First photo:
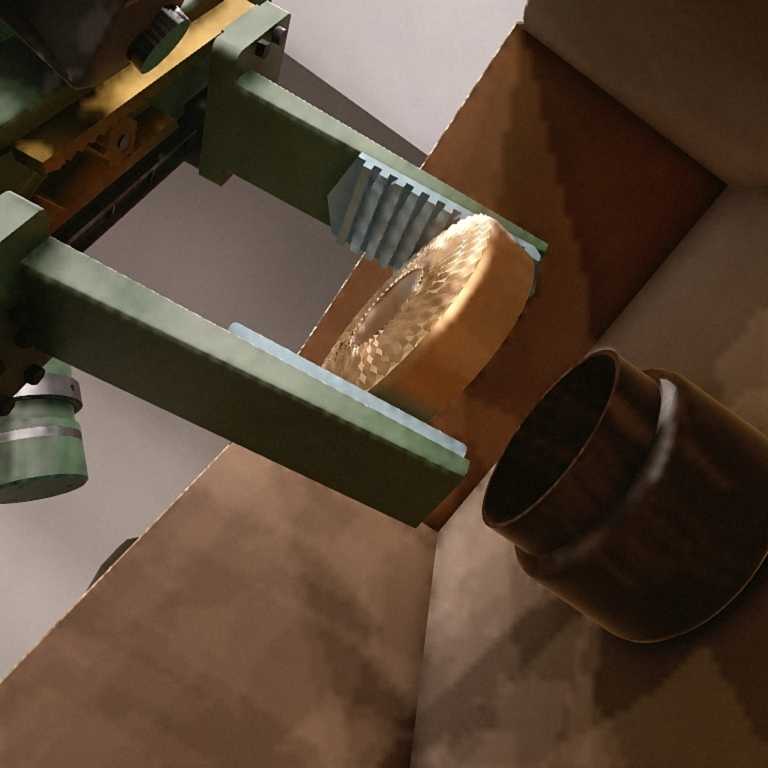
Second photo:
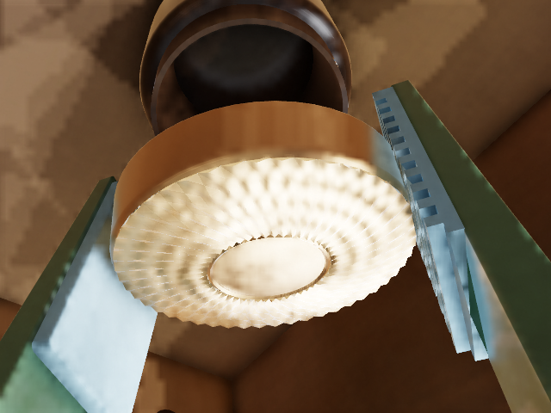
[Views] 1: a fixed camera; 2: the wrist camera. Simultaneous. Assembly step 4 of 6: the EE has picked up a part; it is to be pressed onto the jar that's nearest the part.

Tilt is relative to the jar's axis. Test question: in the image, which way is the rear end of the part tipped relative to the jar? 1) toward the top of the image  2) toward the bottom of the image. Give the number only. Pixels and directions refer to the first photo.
1
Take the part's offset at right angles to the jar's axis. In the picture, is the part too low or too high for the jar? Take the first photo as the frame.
It's too high in the picture.
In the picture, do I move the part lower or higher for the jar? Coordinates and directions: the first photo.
Move it lower in the picture.
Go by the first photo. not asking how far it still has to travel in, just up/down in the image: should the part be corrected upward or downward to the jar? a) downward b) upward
a
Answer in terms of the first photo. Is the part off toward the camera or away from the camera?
toward the camera
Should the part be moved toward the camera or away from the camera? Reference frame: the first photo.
away from the camera
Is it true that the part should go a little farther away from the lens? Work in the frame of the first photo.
Yes
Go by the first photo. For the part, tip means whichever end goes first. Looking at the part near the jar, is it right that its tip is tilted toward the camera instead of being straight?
No
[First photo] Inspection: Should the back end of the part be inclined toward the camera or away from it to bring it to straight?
The back end should be inclined 13° away from the camera.
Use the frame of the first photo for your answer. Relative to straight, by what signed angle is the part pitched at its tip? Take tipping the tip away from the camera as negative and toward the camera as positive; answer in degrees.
-13°
